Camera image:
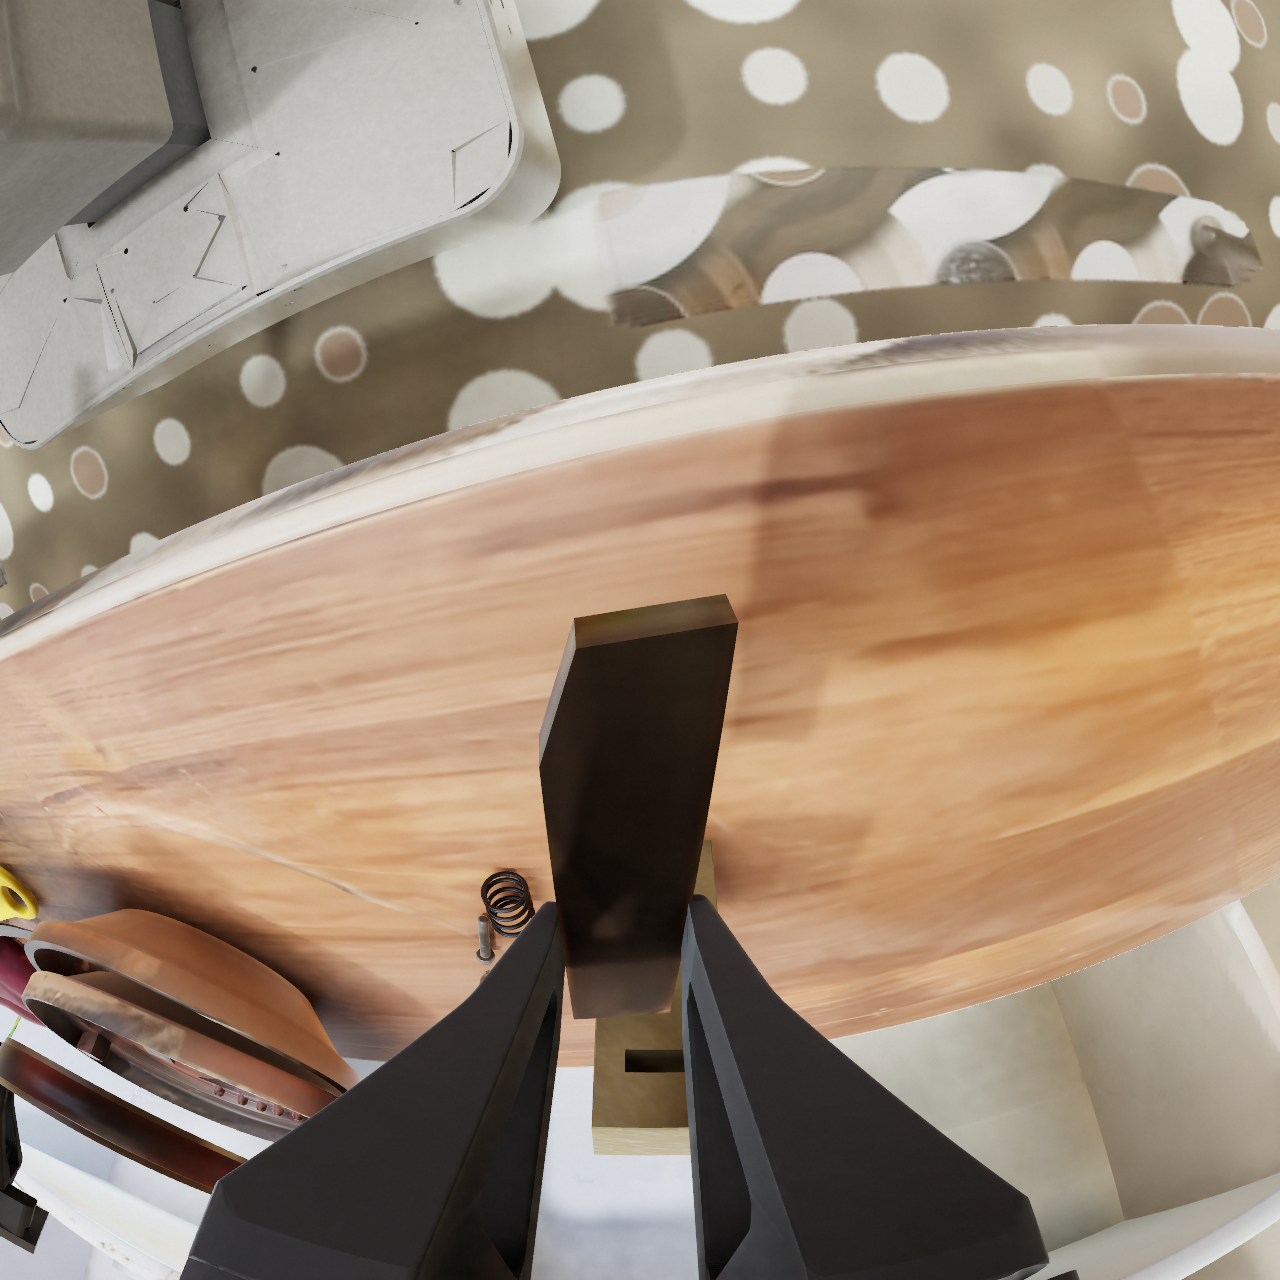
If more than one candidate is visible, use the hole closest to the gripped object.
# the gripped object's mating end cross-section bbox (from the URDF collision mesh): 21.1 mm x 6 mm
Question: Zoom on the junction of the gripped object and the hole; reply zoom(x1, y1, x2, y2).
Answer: zoom(470, 820, 850, 1200)
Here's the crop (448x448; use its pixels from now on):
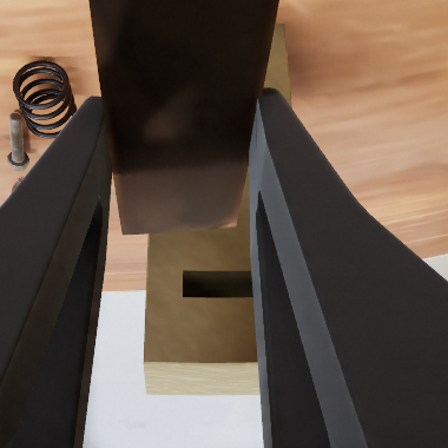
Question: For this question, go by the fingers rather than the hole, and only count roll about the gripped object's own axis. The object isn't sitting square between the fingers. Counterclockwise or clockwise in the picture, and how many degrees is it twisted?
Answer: Counterclockwise, 7°
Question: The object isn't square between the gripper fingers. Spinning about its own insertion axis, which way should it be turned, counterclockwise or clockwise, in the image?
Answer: clockwise
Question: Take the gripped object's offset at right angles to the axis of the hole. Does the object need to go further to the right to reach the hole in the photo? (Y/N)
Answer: Y
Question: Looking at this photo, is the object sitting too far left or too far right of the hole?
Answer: It's sitting too far left.
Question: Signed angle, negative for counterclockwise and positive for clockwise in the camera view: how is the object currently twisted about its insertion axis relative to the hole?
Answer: -7°
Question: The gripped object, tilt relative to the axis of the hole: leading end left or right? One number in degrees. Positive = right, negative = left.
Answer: 1
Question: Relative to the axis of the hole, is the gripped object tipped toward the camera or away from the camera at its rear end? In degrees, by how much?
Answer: Away, 1°
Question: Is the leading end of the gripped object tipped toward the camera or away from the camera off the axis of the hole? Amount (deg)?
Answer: Toward, 1°
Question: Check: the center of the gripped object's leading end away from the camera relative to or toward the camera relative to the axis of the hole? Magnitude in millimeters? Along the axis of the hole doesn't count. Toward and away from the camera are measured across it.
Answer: Away, 0.3 mm
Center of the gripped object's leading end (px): (177, 218)
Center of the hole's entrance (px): (232, 284)
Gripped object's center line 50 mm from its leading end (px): (182, 70)
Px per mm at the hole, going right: 4.5
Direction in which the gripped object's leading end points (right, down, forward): [-0.04, 0.83, 0.56]
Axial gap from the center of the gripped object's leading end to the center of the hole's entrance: 34.4 mm
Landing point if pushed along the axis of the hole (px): (174, 274)
